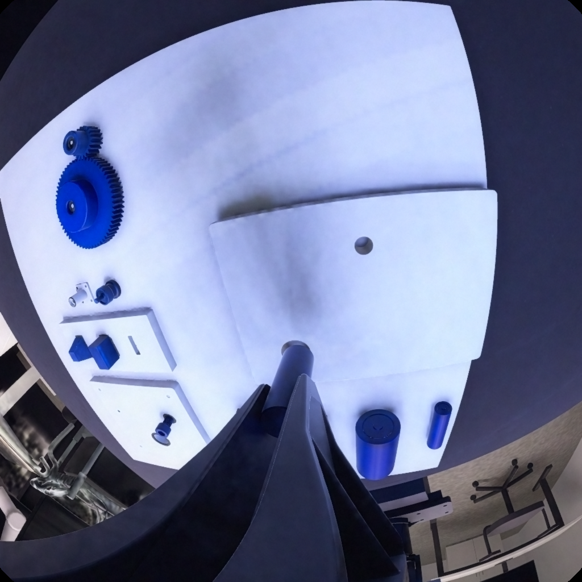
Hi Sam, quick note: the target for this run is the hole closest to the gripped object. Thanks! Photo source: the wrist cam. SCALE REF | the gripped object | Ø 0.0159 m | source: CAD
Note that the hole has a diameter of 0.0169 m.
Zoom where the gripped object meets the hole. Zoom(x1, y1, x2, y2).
zoom(210, 260, 420, 470)
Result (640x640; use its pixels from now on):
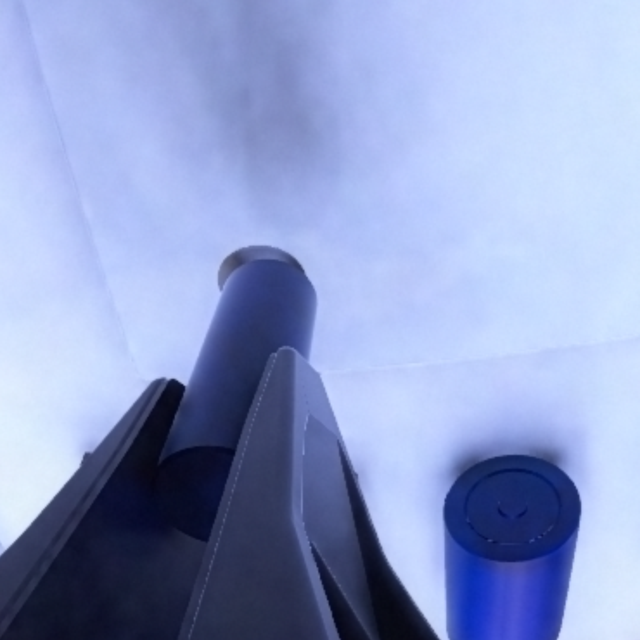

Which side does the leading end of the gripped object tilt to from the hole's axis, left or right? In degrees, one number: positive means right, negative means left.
3

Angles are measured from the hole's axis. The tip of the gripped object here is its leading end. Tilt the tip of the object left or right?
Left

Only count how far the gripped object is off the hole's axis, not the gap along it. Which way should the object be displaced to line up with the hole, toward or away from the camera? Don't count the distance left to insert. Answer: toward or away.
away

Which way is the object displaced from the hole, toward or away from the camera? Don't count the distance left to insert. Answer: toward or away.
toward

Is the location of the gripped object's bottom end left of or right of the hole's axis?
Right

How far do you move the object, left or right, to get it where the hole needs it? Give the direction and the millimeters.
1.9 mm left

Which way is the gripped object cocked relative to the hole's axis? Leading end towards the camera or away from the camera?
Away

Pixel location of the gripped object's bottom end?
x=269, y=300

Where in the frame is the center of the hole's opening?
x=261, y=282

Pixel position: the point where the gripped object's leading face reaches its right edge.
x=317, y=308

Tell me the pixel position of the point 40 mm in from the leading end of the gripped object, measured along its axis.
x=230, y=450

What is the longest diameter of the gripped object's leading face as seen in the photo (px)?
96 px

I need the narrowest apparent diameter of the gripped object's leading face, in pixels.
82 px

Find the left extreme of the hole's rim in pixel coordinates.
x=217, y=275

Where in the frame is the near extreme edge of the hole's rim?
x=267, y=246

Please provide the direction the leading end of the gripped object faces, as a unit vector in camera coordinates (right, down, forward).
[0.14, -0.25, 0.96]

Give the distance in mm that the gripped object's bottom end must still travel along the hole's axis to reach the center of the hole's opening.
19.6 mm

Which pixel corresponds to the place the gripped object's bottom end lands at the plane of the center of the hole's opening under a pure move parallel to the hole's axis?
x=278, y=235

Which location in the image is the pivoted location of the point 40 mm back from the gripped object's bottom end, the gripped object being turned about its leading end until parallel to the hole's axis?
x=242, y=488
